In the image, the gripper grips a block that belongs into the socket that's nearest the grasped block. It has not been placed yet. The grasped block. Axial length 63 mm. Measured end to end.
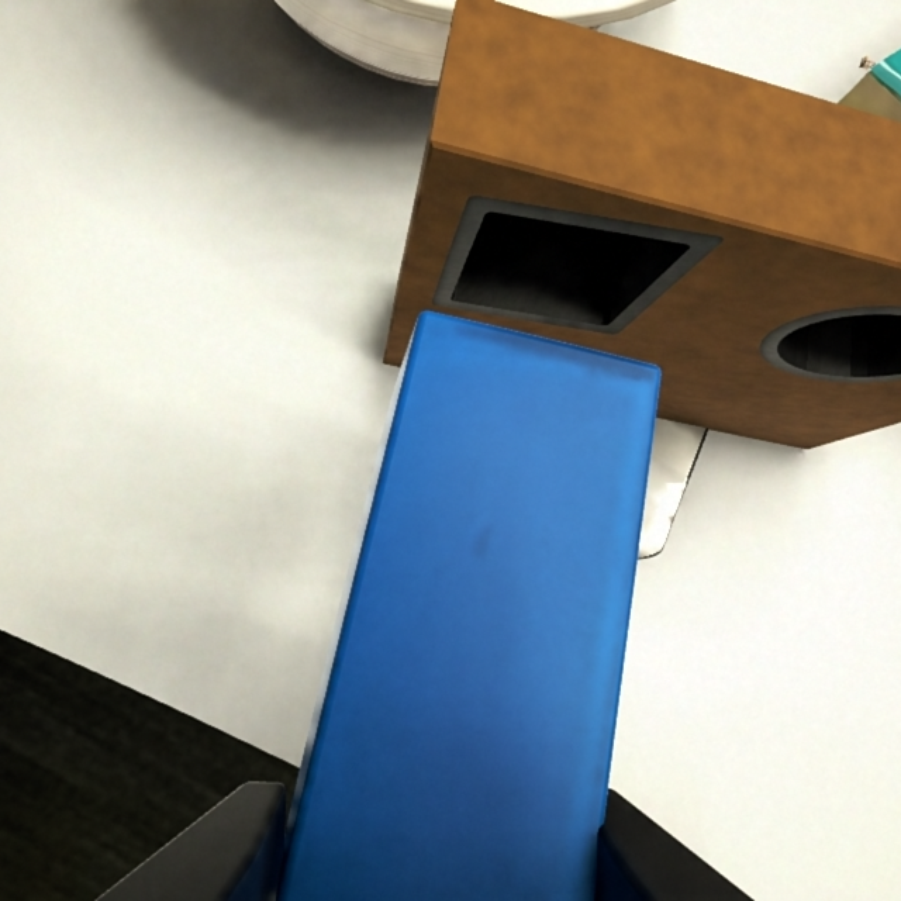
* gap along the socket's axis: 25.3 mm

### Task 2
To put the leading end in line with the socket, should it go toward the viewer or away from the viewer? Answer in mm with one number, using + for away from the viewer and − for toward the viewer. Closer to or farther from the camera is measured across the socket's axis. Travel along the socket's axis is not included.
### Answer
19.0

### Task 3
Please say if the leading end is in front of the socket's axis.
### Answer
yes

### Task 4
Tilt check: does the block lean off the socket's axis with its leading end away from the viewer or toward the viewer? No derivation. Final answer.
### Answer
away

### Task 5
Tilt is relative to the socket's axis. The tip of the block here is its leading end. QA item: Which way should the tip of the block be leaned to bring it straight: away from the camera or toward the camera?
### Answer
The tip should be leaned 5° toward the camera.
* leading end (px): [508, 378]
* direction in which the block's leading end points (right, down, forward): [0.19, -0.94, 0.29]
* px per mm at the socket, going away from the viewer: 2.7

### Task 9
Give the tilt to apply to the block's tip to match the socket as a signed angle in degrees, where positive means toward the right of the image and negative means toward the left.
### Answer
-3°

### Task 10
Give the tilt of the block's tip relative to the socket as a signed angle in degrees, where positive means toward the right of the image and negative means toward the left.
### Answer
+3°
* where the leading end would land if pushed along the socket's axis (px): [532, 212]
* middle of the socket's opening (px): [555, 276]

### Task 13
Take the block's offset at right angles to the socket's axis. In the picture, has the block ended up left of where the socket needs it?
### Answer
Yes

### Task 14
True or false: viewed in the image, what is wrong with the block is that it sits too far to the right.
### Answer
False
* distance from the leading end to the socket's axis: 19.7 mm
